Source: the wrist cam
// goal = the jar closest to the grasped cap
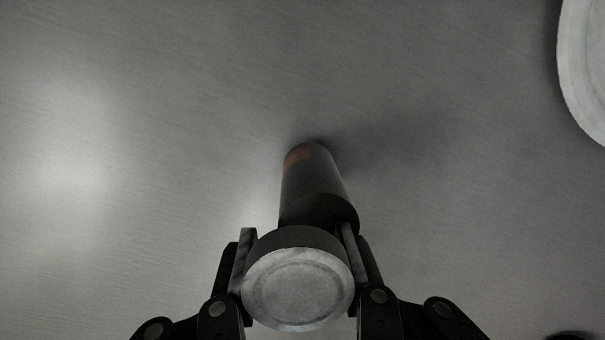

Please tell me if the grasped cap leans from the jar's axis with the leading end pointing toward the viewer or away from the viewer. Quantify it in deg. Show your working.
Leading end at (297, 267)
10 mm back along its center line: (298, 287)
If it were straight, that would be at (298, 286)
The difference has a component of 0.9 px away from the viewer
At about 2.12 px/mm, that's 0.9 / 2.12 = 0.4 mm
Its rear end leans asin(0.4 / 10) = 2° that way, so its leading end points toward the viewer
=> toward, 2 deg
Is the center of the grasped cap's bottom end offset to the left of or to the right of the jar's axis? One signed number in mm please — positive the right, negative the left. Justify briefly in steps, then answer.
Leading end at (297, 267), jar at (319, 229)
Gap along the axis ≈ 25.2 mm
Pushed straight on, it lands at (296, 230)
Its miss has a component of 22.8 px to the left
Scale that way ≈ 2.06 px/mm
Offset = 22.8 / 2.06 = 11.1 mm
=> -11.1
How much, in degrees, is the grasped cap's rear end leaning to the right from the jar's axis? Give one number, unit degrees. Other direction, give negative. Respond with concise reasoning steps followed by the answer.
Leading end at (297, 267)
10 mm back along its center line: (298, 287)
If it were straight, that would be at (298, 286)
The difference has a component of 0.0 px to the right
At about 2.76 px/mm, that's 0.0 / 2.76 = 0.0 mm
Its rear end leans asin(0.0 / 10) = 0° that way
=> 0
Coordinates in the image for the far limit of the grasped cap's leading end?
(302, 303)
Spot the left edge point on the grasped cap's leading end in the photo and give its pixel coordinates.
(246, 272)
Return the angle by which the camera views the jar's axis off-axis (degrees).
35 deg
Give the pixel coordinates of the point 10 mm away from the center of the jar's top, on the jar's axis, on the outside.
(321, 242)
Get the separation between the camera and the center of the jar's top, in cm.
13.2 cm
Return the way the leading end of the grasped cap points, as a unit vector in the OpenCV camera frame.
[-0.05, -0.41, 0.91]
